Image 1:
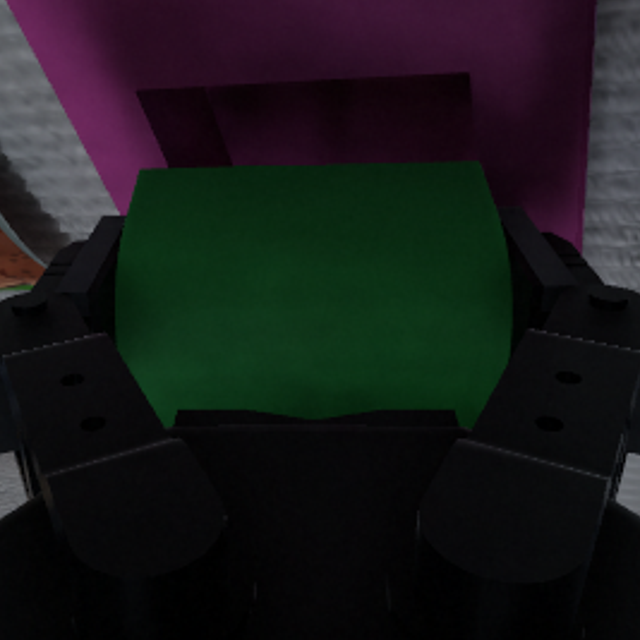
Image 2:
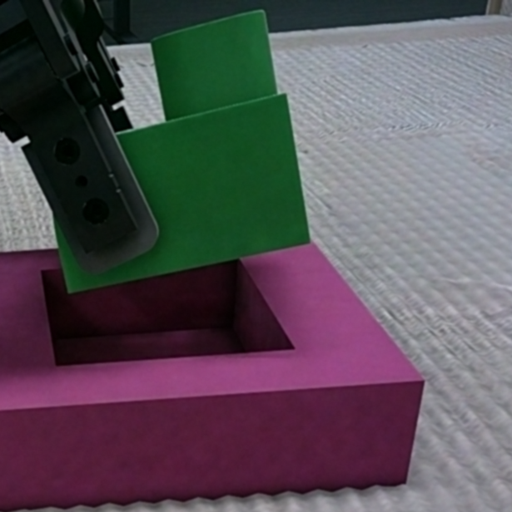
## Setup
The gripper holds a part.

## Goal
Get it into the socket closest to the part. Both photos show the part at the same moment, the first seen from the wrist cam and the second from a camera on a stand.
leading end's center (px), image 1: (307, 296)
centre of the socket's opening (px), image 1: (322, 209)
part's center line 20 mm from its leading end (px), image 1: (308, 363)
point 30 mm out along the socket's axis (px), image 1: (285, 319)
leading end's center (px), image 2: (188, 252)
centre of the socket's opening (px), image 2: (155, 306)
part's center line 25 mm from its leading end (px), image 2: (171, 165)
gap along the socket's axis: 0.017 m
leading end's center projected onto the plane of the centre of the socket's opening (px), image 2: (186, 305)
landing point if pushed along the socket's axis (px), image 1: (325, 237)
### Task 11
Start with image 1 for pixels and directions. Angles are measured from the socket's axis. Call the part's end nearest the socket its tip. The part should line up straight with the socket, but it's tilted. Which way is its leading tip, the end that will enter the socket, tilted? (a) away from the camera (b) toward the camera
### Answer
a
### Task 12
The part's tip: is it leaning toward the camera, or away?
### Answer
away
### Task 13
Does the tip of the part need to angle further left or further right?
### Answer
Further right
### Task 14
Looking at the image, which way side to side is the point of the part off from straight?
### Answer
Left
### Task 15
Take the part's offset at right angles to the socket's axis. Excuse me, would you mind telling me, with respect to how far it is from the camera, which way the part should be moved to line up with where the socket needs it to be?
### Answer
Nearer the camera
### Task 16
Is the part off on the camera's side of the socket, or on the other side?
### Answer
the other side
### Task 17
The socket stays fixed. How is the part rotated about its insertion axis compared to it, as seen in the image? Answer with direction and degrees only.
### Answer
clockwise 11 degrees
